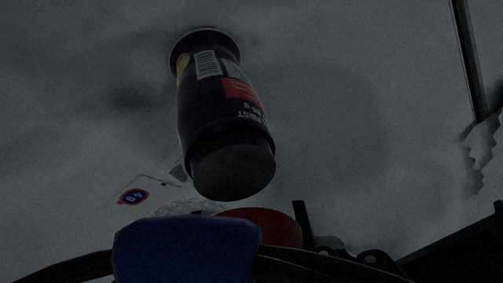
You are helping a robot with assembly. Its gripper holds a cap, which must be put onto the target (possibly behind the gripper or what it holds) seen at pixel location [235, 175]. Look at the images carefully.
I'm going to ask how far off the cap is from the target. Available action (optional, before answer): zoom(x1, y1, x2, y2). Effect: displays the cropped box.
zoom(150, 73, 360, 283)
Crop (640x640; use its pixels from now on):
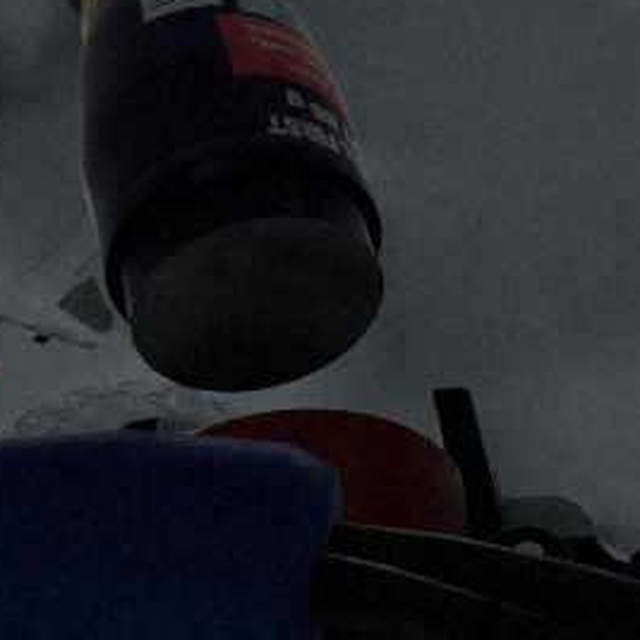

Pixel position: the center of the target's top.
[259, 310]

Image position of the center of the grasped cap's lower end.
[298, 507]

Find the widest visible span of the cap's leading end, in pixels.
331

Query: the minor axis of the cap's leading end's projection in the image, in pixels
181

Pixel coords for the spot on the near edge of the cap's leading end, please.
[273, 408]

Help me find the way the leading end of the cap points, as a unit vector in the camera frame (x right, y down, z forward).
[-0.06, -0.69, 0.72]

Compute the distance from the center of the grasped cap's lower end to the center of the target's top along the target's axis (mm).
29.2

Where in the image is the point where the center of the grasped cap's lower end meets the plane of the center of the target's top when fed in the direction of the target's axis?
[261, 360]

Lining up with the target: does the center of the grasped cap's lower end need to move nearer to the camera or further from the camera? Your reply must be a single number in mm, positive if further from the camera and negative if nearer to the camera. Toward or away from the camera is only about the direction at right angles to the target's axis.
-12.6

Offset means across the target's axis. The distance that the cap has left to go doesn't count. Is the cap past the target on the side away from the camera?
Yes

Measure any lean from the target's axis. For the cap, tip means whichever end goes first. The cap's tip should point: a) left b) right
a

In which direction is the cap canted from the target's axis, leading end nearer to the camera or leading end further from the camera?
Further
